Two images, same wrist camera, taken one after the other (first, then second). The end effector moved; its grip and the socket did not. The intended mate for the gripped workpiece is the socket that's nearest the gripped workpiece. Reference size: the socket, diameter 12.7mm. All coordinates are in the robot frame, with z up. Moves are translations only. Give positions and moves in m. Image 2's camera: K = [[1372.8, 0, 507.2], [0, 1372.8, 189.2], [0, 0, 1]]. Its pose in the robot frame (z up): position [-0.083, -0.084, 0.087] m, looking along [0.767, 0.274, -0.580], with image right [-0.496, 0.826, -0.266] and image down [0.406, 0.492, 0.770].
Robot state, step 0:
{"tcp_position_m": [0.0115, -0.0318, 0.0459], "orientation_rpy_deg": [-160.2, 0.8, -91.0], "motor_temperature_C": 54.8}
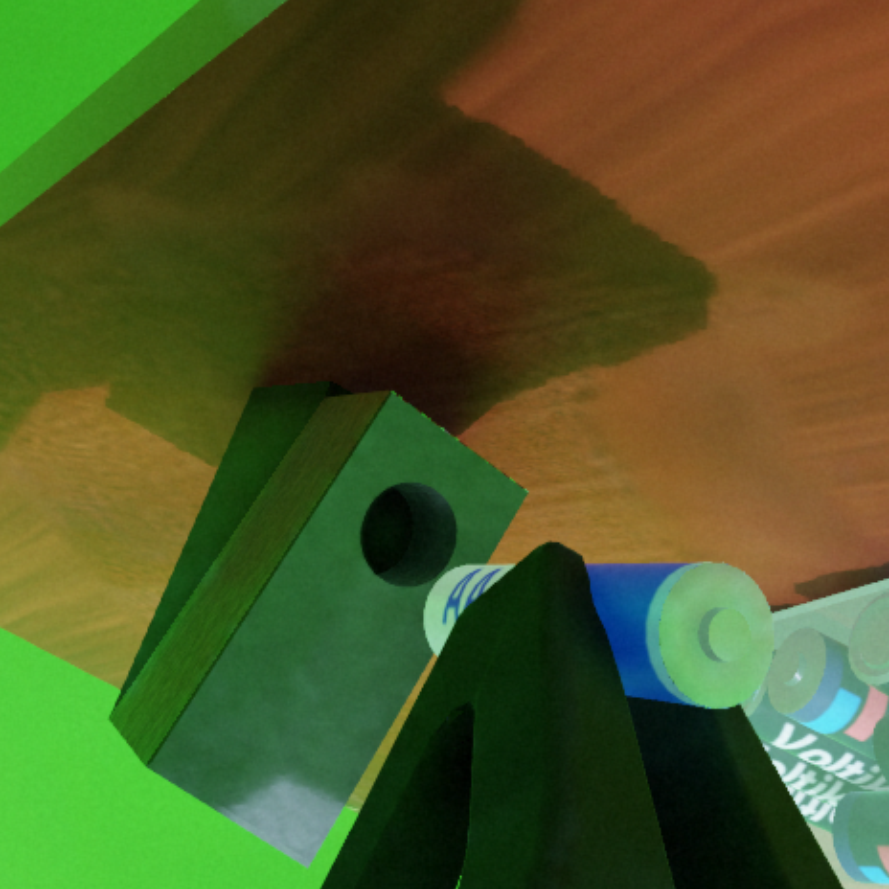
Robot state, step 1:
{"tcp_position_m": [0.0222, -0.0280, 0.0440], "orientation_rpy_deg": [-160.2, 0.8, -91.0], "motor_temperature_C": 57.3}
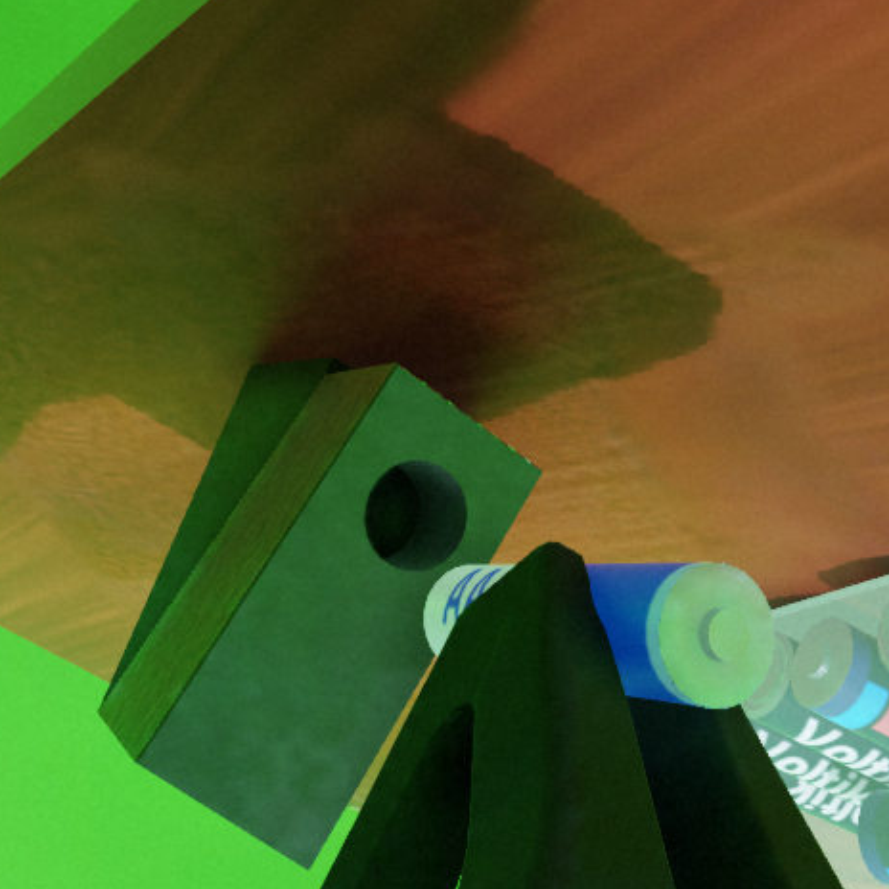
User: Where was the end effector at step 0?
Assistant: [0.0115, -0.0318, 0.0459]

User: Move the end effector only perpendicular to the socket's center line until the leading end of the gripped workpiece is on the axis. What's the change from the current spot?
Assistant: [-0.0026, -0.0018, -0.0088]
